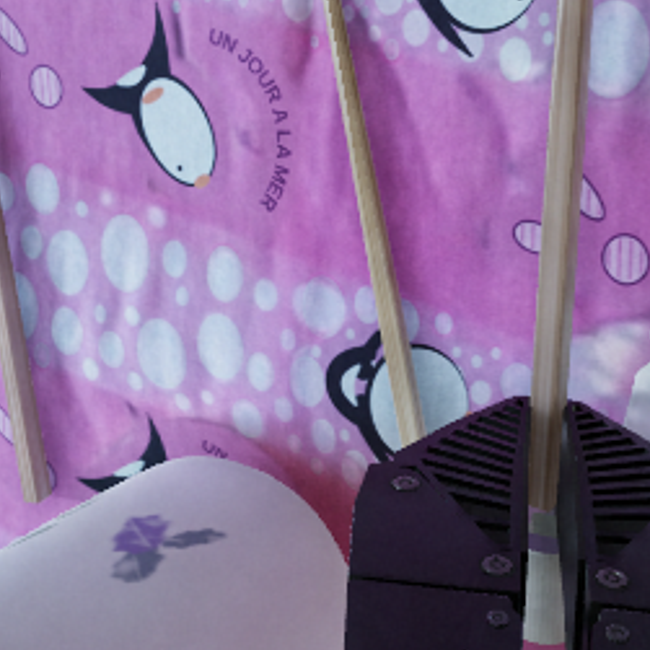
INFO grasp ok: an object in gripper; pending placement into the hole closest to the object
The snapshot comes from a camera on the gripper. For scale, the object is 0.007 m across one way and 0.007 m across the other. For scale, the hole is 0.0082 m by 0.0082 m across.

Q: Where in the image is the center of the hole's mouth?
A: [547, 525]
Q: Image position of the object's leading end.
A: [541, 508]
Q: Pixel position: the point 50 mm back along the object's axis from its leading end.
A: [555, 305]
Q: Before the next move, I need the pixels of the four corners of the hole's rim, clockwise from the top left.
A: [532, 511], [566, 517], [562, 539], [526, 532]
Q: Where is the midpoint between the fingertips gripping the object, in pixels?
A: [544, 456]
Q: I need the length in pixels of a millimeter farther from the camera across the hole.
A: 2.6
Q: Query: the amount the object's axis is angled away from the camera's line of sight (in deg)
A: 56.3°
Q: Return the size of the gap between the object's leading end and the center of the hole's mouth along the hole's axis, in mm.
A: 2.9 mm
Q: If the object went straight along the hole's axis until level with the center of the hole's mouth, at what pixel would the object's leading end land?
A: [540, 519]
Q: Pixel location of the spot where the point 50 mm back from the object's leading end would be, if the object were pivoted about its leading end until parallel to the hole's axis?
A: [551, 304]
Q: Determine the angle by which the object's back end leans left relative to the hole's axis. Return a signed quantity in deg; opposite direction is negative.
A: -0.9
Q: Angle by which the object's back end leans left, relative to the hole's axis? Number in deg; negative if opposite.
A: -0.9
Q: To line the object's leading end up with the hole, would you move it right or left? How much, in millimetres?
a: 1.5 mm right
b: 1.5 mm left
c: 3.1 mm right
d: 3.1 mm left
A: a
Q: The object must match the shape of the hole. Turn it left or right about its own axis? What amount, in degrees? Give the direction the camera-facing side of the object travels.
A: Hard to tell from this view: probably between 1.0° left and 32.0° right. A closer look or another angle would help.
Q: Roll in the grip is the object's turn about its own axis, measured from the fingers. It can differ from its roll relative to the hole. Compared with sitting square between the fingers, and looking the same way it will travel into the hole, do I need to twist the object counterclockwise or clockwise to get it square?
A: counterclockwise
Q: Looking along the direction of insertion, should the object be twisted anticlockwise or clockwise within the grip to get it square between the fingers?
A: anticlockwise
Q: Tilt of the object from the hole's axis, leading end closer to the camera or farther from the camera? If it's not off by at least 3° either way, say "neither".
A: neither
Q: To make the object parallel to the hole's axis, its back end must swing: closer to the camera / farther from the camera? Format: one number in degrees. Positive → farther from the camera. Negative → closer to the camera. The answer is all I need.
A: 0.9
